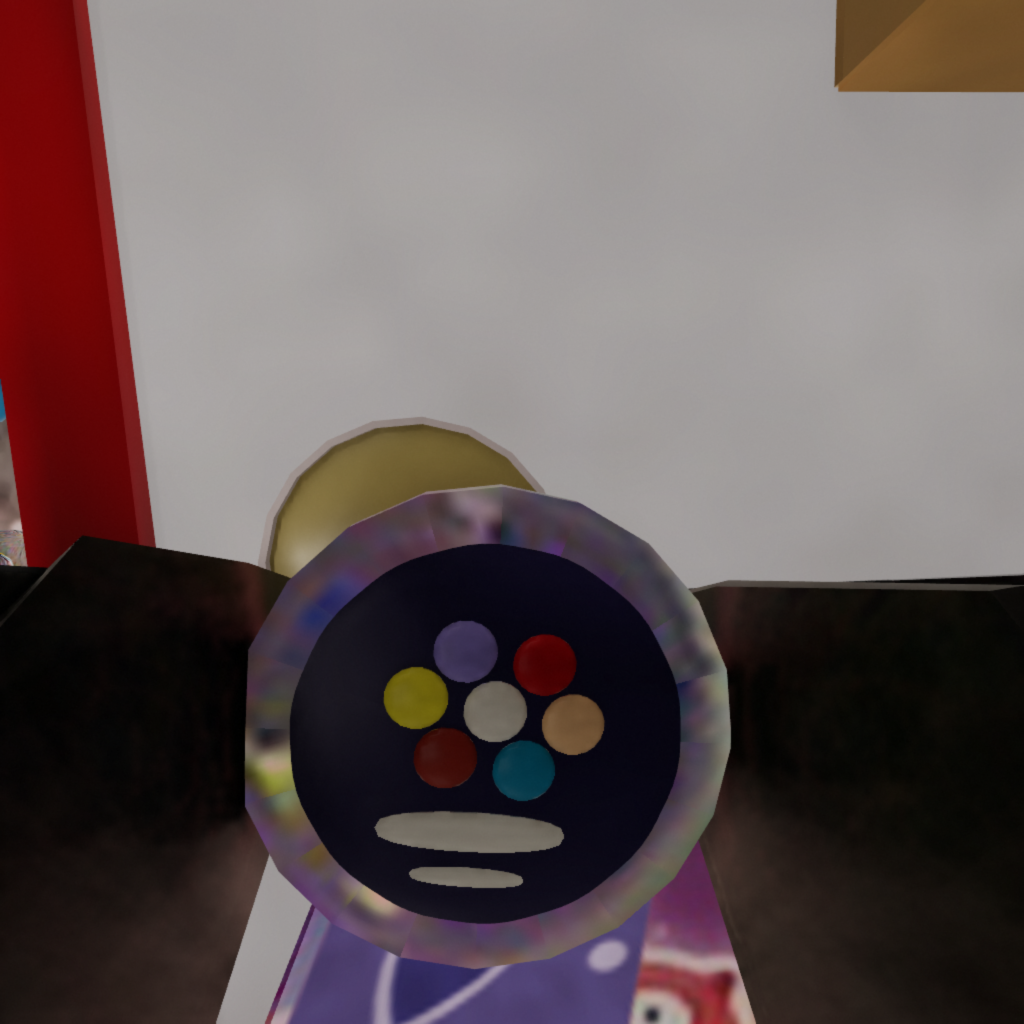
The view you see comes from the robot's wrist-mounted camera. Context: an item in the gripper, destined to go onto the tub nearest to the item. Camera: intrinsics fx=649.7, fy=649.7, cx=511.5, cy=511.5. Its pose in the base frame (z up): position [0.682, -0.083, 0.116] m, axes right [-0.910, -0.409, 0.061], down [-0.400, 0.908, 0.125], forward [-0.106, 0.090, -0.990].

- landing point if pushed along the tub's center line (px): [483, 631]
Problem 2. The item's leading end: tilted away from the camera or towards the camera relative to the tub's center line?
away
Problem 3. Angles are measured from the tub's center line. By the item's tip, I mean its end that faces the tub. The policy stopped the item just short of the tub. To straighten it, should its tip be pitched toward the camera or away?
Its tip should be pitched toward the camera.
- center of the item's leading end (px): [487, 715]
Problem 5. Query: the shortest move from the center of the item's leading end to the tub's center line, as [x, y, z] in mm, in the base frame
[12.7, -4.4, 0.0]
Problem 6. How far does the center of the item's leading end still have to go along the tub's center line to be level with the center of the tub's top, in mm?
Hard to tell when looking along the axis: probably 23 to 34 mm. A side view would help.
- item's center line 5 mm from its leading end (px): [488, 736]
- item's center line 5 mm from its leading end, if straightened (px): [488, 738]
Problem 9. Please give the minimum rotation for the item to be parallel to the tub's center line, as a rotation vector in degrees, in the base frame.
[-2, -1, 0]
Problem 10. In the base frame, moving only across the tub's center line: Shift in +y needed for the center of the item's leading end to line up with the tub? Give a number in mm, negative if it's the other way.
-4.4
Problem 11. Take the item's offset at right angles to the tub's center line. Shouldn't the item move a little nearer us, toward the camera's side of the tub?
Yes
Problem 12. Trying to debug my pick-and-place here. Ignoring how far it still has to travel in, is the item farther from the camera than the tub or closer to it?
Farther
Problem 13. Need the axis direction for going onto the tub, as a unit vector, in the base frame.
[0.00, 0.00, -1.00]
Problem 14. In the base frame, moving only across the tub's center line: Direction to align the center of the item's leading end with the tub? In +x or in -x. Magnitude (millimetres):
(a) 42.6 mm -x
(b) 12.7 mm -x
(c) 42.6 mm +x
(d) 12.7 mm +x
d
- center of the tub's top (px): [414, 570]
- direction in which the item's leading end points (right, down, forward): [-0.06, -0.09, 0.99]
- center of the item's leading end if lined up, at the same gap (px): [389, 630]
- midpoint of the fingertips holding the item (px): [486, 578]
